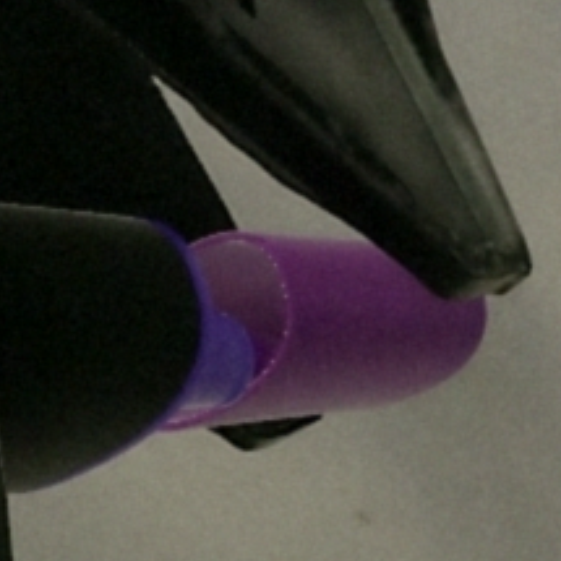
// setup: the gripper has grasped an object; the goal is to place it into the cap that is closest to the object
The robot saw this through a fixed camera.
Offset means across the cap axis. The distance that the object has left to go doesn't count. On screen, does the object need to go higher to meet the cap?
Yes

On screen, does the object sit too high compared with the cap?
No

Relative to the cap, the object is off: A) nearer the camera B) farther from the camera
A

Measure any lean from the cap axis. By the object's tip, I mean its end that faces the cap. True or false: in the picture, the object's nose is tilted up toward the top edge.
False

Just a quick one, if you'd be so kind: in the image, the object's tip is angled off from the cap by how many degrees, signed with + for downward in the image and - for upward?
+2°

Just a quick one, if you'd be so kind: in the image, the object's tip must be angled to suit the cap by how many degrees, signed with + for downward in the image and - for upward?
-2°

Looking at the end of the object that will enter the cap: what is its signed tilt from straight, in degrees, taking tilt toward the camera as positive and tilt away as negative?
-12°

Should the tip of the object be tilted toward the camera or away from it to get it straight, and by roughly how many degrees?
Toward the camera, 12°
